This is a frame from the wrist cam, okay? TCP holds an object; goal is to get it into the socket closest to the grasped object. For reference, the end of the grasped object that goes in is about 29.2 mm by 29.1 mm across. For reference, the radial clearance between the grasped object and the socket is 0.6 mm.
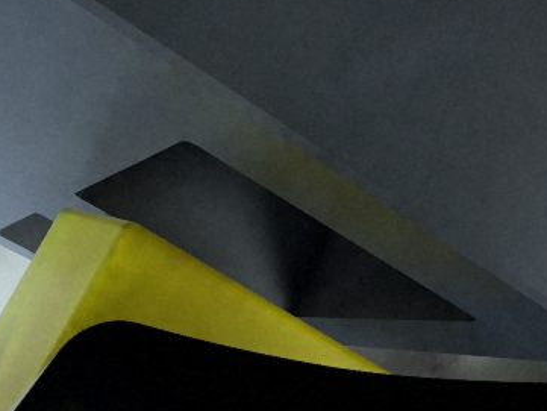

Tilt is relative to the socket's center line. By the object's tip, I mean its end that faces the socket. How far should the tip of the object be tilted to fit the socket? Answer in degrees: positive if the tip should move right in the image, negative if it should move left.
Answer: -5°

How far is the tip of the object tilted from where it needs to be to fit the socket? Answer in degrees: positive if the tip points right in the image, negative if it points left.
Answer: +5°

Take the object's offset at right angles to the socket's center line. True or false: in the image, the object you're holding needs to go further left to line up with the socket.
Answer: False

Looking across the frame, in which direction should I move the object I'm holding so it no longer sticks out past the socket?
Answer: To the right.

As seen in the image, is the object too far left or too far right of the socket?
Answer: Too far left

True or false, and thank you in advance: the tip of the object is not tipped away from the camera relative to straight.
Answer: True
